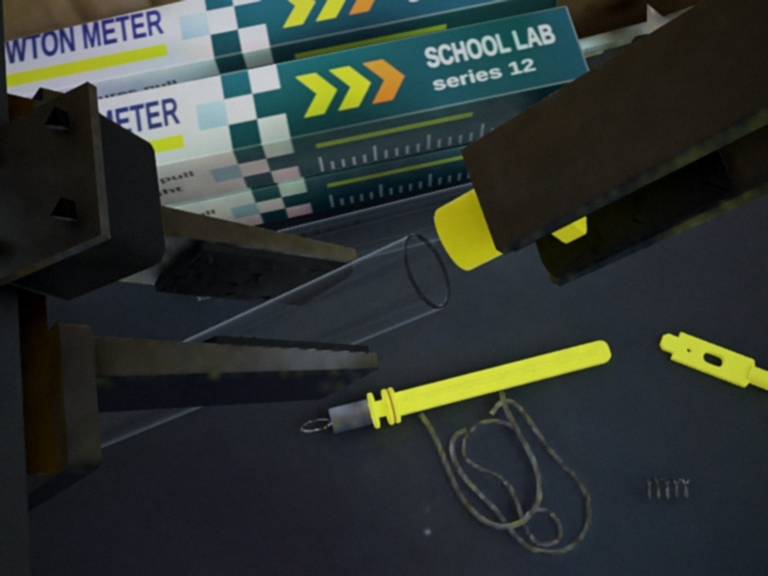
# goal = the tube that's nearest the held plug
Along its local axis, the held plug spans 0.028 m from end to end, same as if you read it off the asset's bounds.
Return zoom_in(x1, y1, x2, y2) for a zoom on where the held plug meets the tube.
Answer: zoom_in(360, 180, 530, 350)
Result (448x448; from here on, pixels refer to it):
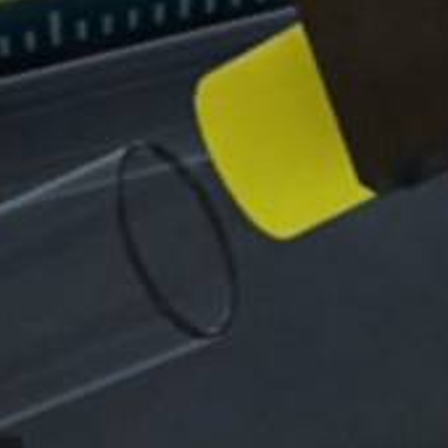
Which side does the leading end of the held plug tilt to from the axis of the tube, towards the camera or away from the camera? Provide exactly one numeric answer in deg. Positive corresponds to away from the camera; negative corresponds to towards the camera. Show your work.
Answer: Leading end at (243, 158)
10 mm back along its center line: (341, 107)
If it were straight, that would be at (341, 115)
The difference has a component of 3.6 px away from the camera
At about 4.17 px/mm, that's 3.6 / 4.17 = 0.9 mm
Its tail end leans asin(0.9 / 10) = 5° that way, so its leading end points towards the camera
Final answer: -5
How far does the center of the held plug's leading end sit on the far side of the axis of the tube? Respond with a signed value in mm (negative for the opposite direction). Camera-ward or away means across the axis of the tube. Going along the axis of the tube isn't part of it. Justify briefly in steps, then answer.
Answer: Leading end at (243, 158), tube at (181, 239)
Gap along the axis ≈ 7.0 mm
Pushed straight in, it lands at (178, 188)
Its miss has a component of 18.2 px away from the camera
Scale that way ≈ 4.84 px/mm
Offset = 18.2 / 4.84 = 3.8 mm
Final answer: +3.8
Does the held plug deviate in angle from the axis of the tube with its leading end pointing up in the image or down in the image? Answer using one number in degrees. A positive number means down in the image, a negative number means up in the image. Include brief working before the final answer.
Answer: Leading end at (243, 158)
10 mm back along its center line: (341, 107)
If it were straight, that would be at (341, 115)
The difference has a component of 6.9 px up in the image
At about 11.57 px/mm, that's 6.9 / 11.57 = 0.6 mm
Its tail end leans asin(0.6 / 10) = 3° that way, so its leading end points down in the image
Final answer: +3
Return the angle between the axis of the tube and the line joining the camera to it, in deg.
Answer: 64
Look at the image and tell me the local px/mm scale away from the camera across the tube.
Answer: 4.9
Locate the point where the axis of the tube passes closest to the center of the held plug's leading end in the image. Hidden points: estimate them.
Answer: (247, 210)
